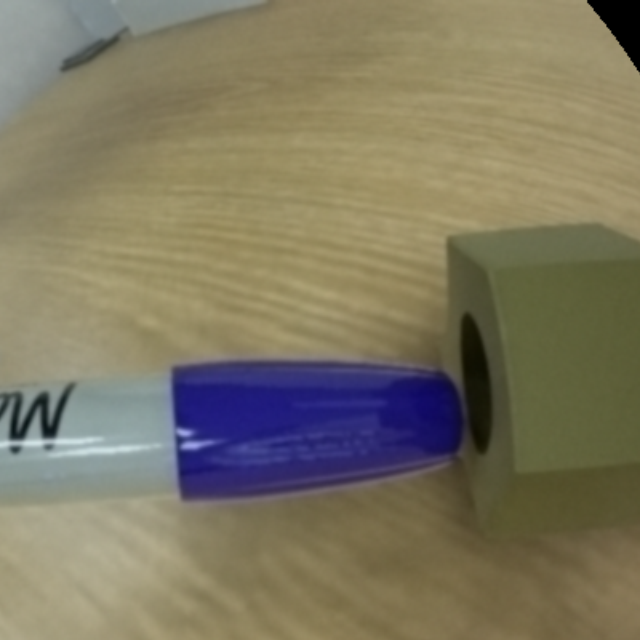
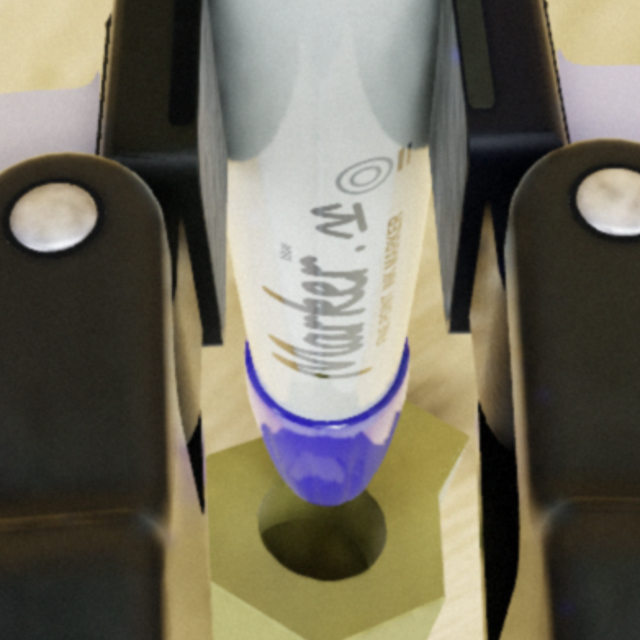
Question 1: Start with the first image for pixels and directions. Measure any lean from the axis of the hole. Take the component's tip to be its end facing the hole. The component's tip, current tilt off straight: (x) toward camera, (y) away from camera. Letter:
y

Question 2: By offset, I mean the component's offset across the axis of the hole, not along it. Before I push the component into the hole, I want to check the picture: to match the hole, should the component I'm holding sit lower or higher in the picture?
higher

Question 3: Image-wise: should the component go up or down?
Up

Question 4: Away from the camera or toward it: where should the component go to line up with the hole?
Toward it

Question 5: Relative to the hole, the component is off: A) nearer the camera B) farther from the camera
B

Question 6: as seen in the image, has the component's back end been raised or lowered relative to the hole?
it's been raised.

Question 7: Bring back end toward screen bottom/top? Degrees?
Toward screen bottom, 1.9°

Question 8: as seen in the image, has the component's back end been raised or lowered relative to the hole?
it's been raised.
